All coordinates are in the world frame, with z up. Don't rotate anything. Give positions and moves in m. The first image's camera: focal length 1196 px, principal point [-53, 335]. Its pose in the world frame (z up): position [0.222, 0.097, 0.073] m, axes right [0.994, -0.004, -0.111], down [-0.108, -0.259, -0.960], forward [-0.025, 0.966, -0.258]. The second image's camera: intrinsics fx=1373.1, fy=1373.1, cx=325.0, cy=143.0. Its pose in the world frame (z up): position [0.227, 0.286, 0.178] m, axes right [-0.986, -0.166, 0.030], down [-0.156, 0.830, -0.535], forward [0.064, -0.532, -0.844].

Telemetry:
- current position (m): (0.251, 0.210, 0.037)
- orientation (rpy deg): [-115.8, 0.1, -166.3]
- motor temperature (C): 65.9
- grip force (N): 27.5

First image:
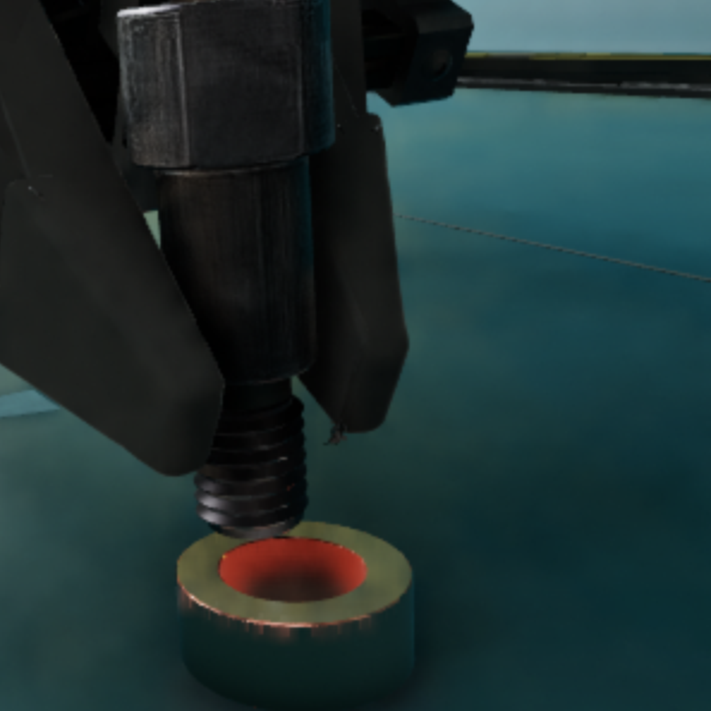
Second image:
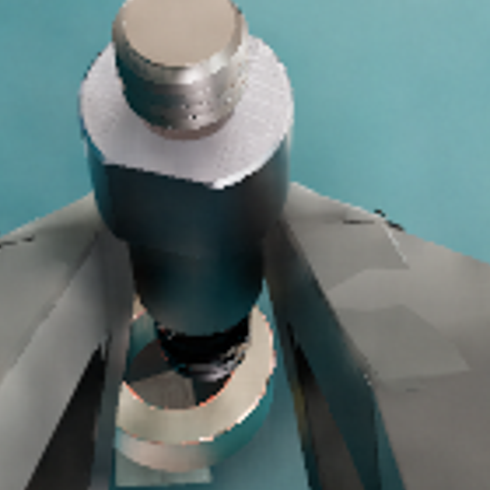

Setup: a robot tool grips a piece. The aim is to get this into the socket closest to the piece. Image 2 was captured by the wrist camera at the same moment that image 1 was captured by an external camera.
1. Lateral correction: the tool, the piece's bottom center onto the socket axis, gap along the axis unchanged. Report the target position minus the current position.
(0.004, -0.001, 0.000)
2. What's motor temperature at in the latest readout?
65.9 C
